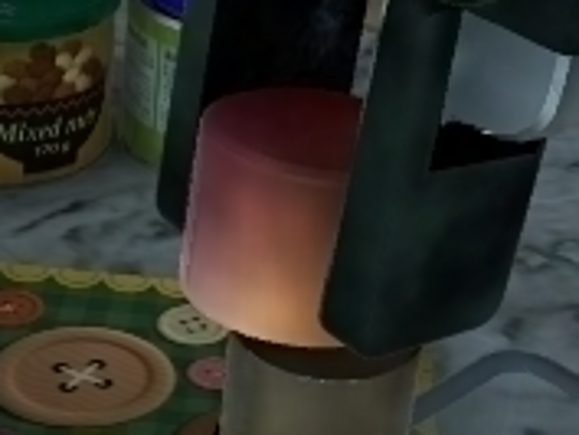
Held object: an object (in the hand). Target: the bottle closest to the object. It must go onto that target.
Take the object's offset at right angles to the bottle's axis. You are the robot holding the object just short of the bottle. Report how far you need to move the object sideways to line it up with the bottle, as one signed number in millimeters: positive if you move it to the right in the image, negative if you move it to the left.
+4.0 mm
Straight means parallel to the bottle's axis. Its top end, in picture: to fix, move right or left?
left
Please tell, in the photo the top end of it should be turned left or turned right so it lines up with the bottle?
left
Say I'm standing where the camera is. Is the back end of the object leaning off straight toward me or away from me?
Away
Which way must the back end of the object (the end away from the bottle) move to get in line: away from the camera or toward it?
Toward it
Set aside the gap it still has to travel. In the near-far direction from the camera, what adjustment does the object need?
Move it nearer the camera.
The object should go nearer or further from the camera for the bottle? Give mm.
Nearer, 1.2 mm.
